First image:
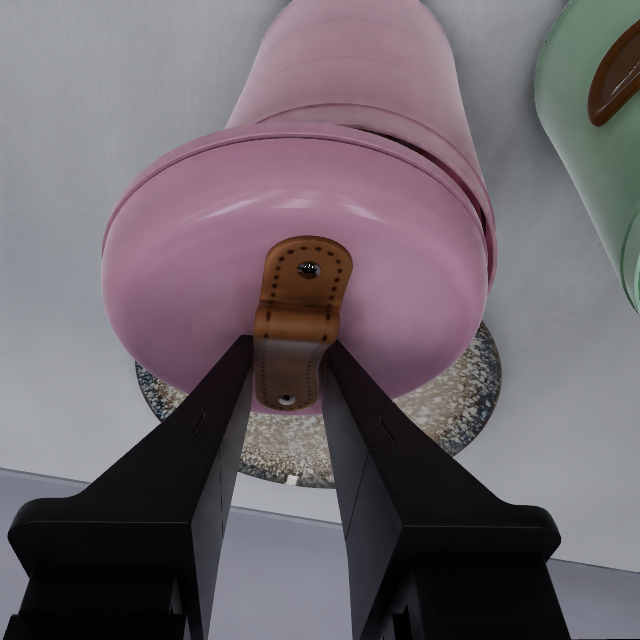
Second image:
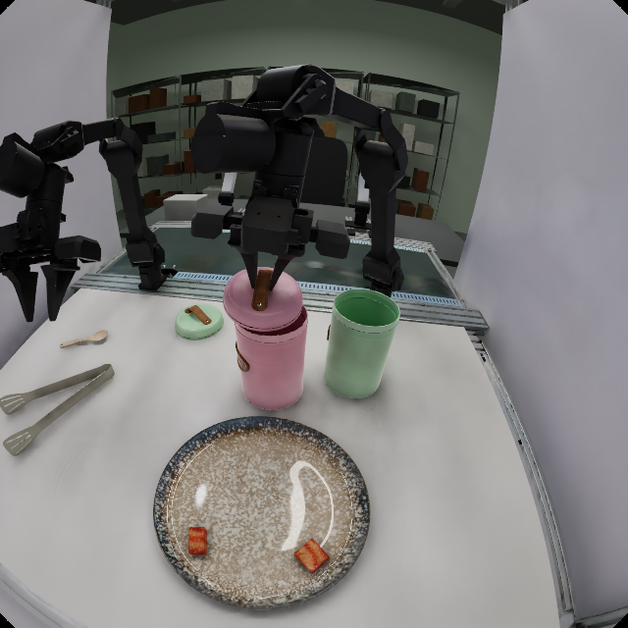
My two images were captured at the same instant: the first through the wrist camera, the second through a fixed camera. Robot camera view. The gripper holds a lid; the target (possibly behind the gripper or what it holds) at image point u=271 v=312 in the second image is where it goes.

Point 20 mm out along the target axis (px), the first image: [333, 312]
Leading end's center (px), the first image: [297, 279]
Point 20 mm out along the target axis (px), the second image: [270, 300]
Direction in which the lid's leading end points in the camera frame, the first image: [-0.01, -0.81, 0.58]
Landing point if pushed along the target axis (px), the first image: [301, 251]
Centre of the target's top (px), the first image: [337, 272]
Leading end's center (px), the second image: [262, 300]
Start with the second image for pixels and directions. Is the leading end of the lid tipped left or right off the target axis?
Left
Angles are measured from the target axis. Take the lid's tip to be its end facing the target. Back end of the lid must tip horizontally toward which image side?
Left
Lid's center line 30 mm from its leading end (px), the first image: [295, 363]
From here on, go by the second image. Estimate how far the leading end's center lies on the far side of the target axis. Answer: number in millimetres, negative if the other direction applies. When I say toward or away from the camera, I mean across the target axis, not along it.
+8.6
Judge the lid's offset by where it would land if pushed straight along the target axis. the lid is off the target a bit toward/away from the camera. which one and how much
away, 8.6 mm
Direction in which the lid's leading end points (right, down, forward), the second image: [-0.18, 0.68, 0.71]
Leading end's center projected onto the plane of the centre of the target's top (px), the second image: [263, 309]
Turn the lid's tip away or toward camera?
toward
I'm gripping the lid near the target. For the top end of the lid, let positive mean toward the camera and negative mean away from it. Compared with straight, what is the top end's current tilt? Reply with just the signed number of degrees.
11
